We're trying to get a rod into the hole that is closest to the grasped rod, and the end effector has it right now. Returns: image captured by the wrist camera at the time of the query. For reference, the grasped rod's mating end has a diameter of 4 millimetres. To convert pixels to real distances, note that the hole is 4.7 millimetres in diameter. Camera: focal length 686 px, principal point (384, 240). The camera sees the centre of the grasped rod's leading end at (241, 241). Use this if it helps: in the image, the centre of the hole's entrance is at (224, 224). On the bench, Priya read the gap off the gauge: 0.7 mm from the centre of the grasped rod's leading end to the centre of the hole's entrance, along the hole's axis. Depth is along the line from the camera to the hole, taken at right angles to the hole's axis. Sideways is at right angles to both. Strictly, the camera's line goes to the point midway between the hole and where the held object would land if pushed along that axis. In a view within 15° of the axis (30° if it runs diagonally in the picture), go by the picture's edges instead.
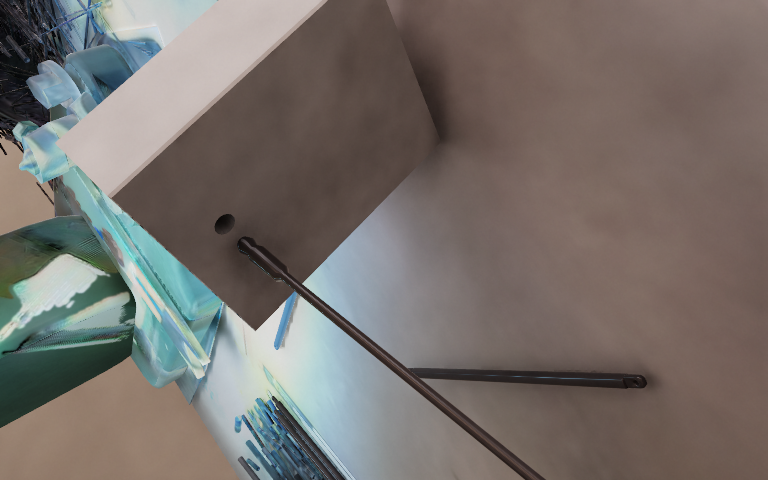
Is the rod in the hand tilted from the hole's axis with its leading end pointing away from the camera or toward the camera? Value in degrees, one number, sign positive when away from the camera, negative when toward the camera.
-2
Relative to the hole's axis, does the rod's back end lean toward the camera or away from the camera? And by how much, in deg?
Away, 2°
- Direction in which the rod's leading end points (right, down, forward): [-0.69, -0.47, 0.55]
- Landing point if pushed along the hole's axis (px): (240, 240)
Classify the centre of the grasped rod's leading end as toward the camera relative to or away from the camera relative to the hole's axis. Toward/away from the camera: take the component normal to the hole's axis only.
Away
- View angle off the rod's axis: 48°
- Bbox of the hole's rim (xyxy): [214, 214, 234, 234]
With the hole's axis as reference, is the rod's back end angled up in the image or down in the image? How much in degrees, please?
Up, 2°
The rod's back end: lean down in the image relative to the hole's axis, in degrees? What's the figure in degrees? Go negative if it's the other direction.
-2
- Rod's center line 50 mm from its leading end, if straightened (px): (407, 386)
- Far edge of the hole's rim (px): (231, 229)
